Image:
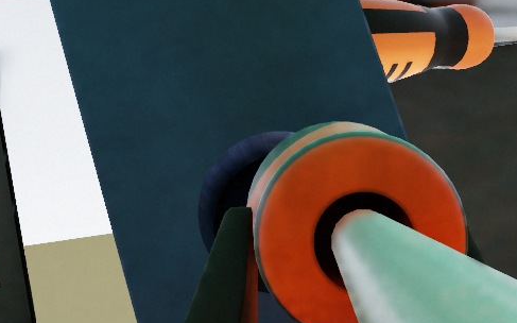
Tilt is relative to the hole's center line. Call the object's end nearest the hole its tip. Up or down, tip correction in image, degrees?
Down 9°

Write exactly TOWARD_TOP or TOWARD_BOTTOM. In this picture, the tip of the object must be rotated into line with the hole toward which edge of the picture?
TOWARD_BOTTOM

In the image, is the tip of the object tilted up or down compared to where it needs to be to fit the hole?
up

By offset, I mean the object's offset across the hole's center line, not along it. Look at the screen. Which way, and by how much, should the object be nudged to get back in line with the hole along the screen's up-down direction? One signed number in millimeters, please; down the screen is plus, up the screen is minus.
+0.9 mm

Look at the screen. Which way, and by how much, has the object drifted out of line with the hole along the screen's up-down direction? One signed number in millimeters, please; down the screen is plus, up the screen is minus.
-0.9 mm

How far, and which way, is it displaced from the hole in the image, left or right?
11.4 mm right

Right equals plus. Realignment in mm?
-11.4 mm
